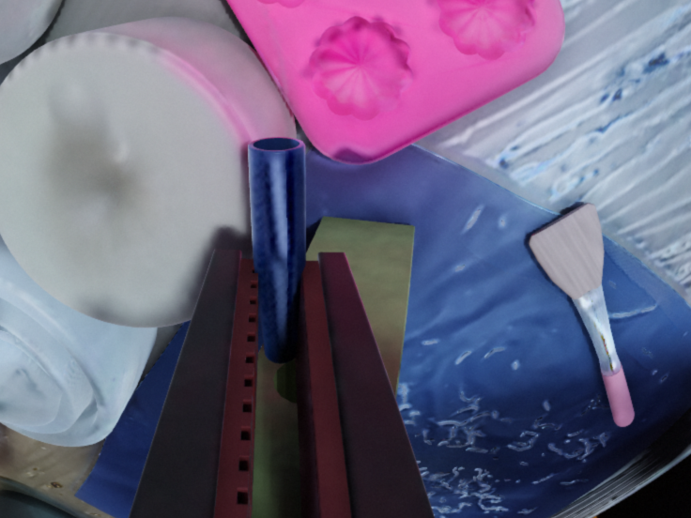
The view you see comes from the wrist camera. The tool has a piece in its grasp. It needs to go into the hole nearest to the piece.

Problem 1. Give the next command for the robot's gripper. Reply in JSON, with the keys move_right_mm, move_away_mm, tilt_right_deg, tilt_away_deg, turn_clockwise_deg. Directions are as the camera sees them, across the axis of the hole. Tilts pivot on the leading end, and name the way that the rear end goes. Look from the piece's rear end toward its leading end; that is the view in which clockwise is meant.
{"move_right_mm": 4.9, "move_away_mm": 2.3, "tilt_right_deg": 1, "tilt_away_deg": -3, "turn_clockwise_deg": 0}
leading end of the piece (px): [281, 356]
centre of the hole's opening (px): [307, 380]
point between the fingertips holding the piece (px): [277, 315]
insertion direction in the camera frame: [0.02, 0.93, 0.37]
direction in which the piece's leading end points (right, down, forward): [0.03, 0.94, 0.33]
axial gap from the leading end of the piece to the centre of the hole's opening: 9 mm
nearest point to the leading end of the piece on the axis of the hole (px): [308, 348]
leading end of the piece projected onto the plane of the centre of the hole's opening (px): [282, 388]
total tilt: 3°
